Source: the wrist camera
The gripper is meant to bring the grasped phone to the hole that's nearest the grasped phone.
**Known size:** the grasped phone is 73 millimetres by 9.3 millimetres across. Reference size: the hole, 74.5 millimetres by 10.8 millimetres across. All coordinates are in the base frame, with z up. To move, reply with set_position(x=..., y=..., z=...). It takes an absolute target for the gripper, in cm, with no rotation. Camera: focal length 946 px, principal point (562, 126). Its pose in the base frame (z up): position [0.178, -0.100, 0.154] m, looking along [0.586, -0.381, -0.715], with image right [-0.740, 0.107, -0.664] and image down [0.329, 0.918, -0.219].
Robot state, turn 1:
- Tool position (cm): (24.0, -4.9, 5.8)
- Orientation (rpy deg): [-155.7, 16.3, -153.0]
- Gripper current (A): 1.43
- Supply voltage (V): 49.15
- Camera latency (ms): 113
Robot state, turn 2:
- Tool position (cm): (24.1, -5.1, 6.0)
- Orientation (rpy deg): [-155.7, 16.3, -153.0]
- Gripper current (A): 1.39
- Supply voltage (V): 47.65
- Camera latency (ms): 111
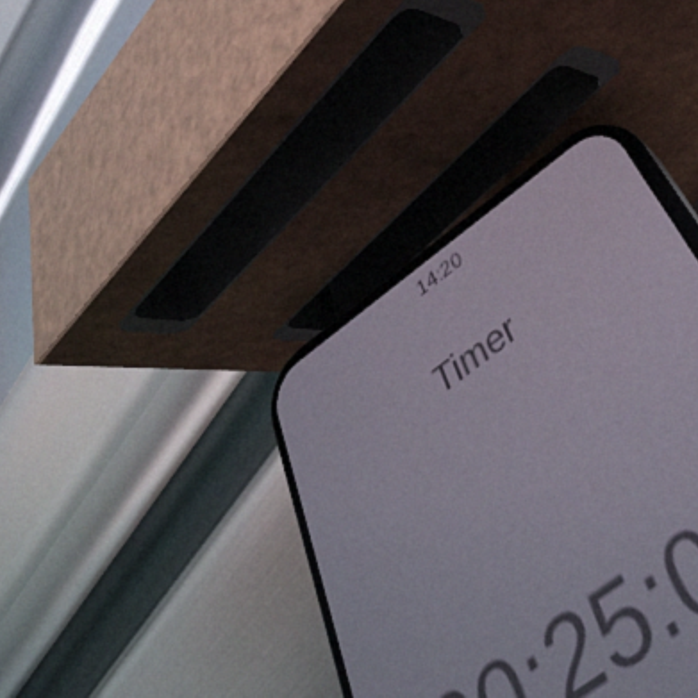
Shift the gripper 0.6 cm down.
set_position(x=24.1, y=-5.1, z=5.4)
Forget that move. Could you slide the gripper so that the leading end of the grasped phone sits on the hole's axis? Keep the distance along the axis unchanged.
set_position(x=24.2, y=-5.1, z=5.9)
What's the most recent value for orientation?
[-155.7, 16.3, -153.0]
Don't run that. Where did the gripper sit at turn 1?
(24.0, -4.9, 5.8)
